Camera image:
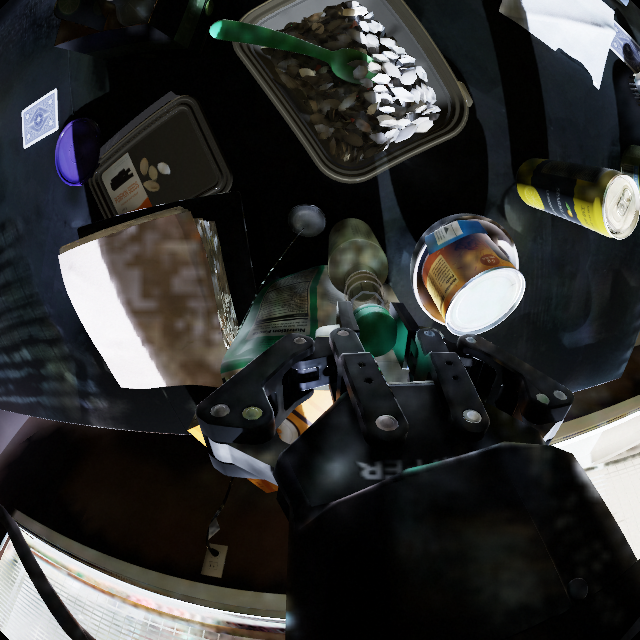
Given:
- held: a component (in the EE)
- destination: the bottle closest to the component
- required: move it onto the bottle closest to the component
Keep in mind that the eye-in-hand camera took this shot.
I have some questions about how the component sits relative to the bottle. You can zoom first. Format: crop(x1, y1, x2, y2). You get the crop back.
crop(320, 270, 420, 370)
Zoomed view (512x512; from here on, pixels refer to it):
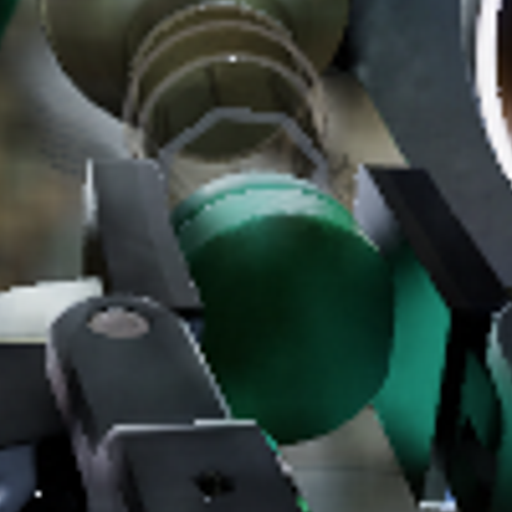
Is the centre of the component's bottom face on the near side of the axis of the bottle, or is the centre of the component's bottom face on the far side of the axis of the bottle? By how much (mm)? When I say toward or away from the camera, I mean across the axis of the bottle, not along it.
Far side, 5.7 mm
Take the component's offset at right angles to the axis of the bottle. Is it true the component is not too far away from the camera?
No
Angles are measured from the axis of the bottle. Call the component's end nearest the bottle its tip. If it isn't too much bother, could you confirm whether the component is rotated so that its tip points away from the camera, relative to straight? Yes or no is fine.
Yes
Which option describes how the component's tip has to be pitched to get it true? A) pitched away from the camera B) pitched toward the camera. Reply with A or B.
B
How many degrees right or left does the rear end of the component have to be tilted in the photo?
6° left.
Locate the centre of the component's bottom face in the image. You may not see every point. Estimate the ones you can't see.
(254, 281)
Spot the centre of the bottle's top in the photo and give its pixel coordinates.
(240, 187)
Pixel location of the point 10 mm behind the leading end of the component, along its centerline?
(270, 311)
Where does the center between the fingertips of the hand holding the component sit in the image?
(250, 242)
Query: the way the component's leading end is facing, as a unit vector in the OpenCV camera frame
[-0.02, -0.30, 0.95]
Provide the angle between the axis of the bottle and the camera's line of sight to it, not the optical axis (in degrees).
28°
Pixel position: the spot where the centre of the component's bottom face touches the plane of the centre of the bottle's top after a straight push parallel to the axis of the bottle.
(243, 231)
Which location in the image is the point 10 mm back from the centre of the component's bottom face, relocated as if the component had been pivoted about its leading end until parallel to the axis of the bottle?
(263, 329)
